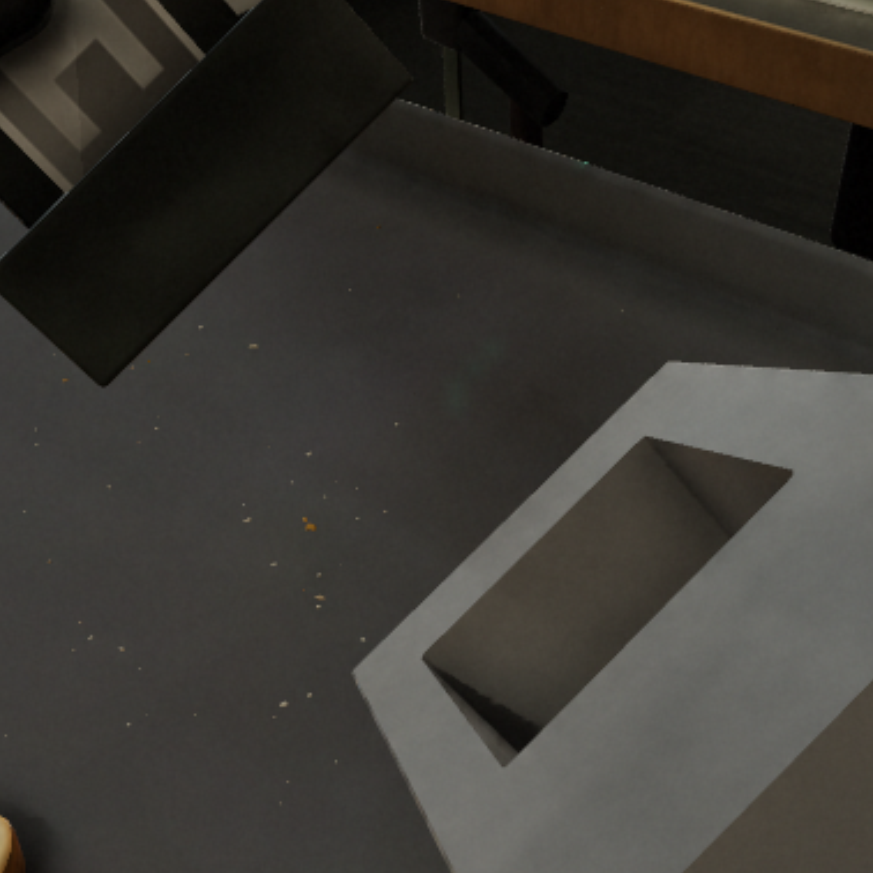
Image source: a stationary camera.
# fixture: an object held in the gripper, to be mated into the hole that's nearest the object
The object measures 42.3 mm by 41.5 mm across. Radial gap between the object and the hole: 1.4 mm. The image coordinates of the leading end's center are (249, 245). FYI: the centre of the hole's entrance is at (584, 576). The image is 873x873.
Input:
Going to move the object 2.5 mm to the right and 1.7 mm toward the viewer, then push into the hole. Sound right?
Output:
Yes. It's already straight, so go ahead.
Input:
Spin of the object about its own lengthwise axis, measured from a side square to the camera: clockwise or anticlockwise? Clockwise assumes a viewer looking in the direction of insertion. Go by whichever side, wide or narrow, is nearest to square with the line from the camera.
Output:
Anticlockwise
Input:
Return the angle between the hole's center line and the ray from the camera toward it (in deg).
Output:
69
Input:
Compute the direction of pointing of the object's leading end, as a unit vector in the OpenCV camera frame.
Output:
[0.67, 0.67, 0.33]
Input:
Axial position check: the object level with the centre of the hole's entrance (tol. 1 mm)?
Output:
No
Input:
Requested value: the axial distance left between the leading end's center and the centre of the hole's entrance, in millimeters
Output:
54.5
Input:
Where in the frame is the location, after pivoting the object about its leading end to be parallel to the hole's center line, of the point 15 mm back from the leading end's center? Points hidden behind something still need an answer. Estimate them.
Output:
(146, 135)
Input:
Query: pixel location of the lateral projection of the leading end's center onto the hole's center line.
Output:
(265, 229)
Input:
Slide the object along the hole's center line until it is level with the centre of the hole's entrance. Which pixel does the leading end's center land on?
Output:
(566, 586)
